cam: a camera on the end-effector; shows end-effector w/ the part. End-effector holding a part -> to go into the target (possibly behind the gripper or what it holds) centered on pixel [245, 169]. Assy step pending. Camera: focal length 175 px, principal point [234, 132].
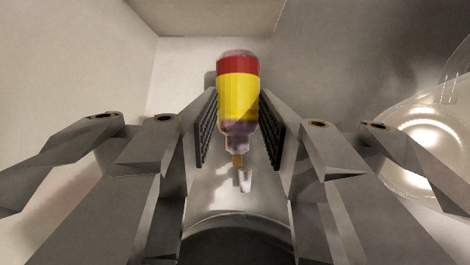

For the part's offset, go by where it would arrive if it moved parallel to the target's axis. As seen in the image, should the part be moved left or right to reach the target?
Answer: Right
